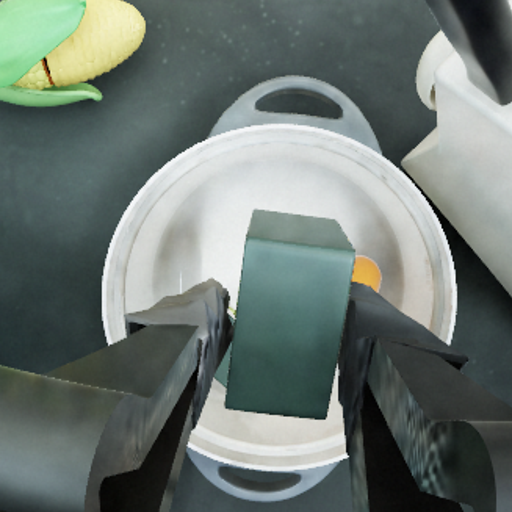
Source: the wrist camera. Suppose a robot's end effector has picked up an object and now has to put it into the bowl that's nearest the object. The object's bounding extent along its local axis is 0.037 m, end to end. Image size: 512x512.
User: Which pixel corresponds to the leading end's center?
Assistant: [284, 283]
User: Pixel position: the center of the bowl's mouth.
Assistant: [279, 306]
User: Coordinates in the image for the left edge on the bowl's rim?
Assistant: [105, 302]
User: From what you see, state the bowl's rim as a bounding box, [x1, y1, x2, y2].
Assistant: [106, 129, 451, 466]
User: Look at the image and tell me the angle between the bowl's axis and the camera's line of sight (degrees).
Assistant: 10°
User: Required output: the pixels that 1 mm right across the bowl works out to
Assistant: 3.2
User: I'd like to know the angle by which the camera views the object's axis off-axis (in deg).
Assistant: 16°
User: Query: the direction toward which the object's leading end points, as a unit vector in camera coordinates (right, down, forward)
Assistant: [0.01, -0.06, 1.00]
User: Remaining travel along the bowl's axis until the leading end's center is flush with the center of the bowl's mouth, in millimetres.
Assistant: Can't tell exactly from nearly end-on: about 33 to 52 mm. A side view would settle it.
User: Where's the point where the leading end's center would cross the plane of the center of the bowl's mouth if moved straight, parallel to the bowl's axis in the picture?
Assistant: [283, 267]
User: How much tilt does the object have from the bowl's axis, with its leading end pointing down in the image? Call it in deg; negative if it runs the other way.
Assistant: -8
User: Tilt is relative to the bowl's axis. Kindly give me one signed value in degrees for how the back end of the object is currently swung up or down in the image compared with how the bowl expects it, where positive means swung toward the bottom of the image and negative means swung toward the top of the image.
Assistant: +8°
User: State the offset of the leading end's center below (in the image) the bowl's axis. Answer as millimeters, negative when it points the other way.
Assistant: -12.6
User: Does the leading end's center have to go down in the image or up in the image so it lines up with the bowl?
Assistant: down
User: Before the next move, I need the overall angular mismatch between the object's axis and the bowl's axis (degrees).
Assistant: 8°
